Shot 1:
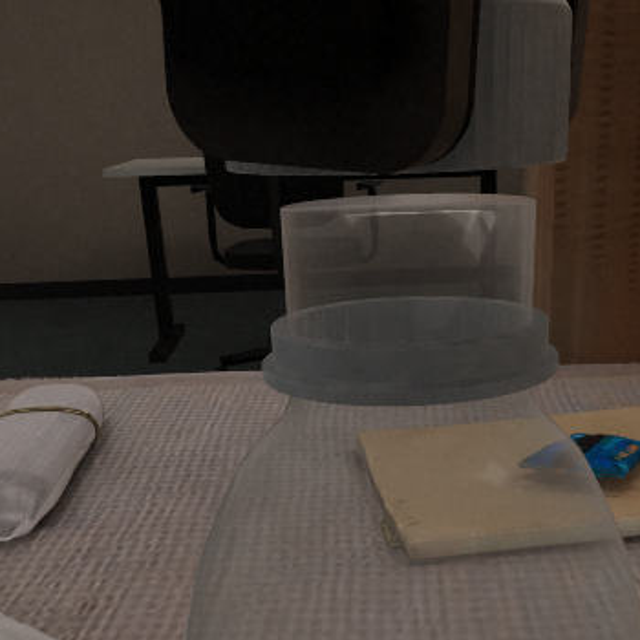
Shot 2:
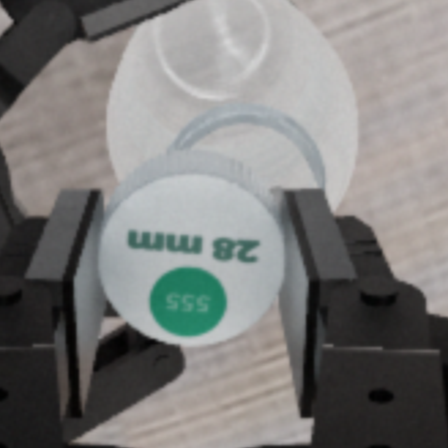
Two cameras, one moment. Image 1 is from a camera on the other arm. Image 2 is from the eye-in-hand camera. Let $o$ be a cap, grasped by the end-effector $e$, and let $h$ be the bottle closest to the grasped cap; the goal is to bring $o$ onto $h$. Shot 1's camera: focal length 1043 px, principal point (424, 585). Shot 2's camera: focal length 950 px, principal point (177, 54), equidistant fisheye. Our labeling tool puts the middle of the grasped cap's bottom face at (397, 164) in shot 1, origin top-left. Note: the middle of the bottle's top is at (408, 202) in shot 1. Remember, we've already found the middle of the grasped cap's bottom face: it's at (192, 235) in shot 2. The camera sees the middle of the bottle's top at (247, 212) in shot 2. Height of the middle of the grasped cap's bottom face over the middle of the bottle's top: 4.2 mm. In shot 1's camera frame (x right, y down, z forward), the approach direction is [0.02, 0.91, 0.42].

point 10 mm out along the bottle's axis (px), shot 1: (405, 94)
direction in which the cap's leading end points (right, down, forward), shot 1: [0.03, 0.91, 0.42]
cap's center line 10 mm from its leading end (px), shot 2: (192, 254)
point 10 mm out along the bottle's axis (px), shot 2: (251, 230)
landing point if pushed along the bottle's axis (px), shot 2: (192, 227)
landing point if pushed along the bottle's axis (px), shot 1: (398, 212)

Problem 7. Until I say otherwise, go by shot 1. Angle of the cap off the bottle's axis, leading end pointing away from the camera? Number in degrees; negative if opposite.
0

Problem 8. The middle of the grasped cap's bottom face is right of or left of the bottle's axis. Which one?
left

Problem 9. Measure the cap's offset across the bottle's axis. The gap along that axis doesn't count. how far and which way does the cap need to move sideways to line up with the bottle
1 mm right

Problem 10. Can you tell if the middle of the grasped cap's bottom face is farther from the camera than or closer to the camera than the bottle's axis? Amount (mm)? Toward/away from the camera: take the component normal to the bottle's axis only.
10 mm closer

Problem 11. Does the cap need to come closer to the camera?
No.

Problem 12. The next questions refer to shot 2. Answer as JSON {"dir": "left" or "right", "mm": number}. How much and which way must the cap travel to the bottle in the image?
{"dir": "right", "mm": 10}

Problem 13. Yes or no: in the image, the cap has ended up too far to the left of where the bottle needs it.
Yes
